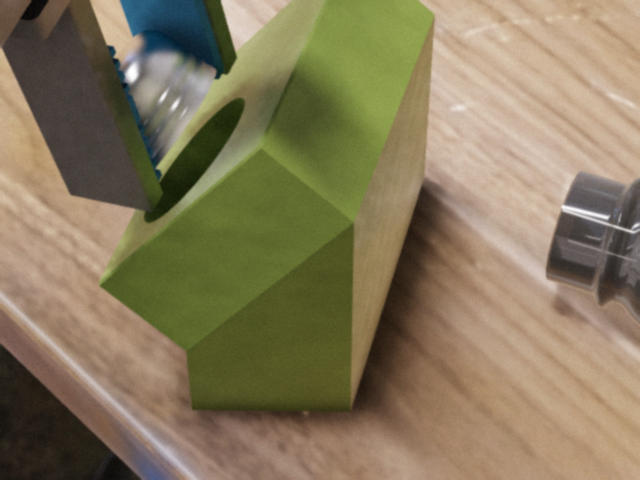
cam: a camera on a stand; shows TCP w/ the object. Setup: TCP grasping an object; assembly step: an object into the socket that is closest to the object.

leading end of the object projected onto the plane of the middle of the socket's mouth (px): (204, 149)
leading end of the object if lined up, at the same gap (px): (165, 137)
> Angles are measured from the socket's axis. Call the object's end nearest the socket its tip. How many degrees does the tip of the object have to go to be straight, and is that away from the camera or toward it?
3.6°, away from the camera
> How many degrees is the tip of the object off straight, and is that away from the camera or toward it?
3.6°, toward the camera
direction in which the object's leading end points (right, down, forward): [0.80, 0.56, 0.21]
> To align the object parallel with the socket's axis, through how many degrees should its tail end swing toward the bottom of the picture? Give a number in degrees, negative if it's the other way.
-3.5
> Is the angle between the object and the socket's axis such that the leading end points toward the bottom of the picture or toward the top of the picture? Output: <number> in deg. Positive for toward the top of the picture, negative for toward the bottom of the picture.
3.5
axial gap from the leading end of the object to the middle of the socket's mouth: 8.9 mm
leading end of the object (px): (175, 126)
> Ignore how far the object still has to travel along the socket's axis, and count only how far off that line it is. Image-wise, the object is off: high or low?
High
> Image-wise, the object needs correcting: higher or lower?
Lower
